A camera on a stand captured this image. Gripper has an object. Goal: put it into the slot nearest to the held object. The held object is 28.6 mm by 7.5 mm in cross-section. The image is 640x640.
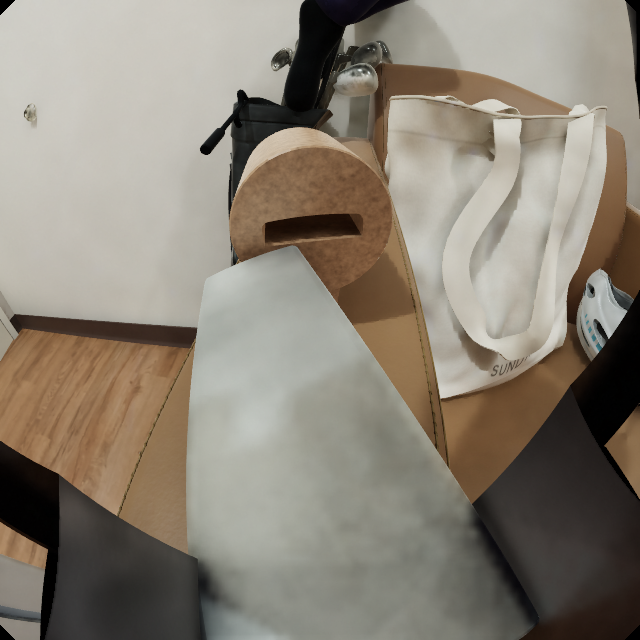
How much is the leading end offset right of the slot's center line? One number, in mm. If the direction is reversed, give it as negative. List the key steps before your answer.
Leading end at [252, 270], slot at [313, 228]
Gap along the axis ≈ 5.9 mm
Pushed straight in, it lands at [253, 260]
Its miss has a component of 62.5 px left
Scale that way ≈ 3.41 px/mm
Offset = 62.5 / 3.41 = 18.3 mm
So: -18.3
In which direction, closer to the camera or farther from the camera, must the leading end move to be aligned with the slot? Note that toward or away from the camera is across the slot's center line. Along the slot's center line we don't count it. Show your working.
Leading end at [252, 270], slot at [313, 228]
Gap along the axis ≈ 5.9 mm
Pushed straight in, it lands at [253, 260]
Its miss has a component of 26.2 px farther from the camera
Scale that way ≈ 3.0 px/mm
Offset = 26.2 / 3.0 = 8.7 mm
So: closer
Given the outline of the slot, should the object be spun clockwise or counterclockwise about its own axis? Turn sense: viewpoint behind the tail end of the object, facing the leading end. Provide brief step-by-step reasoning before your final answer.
Across its leading end, its midline runs from [207, 288] to [299, 253]
Matched to the slot, that would run from [204, 280] to [301, 261]
So it's rolled about 10° counterclockwise
So: clockwise
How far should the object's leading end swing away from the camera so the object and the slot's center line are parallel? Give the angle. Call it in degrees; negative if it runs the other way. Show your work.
If it were straight, the object would be seen about 32° from end-on
It's seen about 21° from end-on
Its tail end leans 32 - 21 = 11° closer to the camera, so its leading end points farther from the camera
So: -11
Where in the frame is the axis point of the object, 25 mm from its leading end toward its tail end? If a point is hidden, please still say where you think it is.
[261, 311]
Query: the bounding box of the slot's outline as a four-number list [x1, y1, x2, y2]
[262, 213, 363, 246]
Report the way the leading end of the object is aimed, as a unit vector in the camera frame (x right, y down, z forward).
[-0.27, -0.49, 0.83]
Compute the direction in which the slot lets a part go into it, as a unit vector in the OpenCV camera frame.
[-0.14, -0.66, 0.74]
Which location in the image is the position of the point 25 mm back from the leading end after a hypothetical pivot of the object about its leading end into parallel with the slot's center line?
[249, 330]
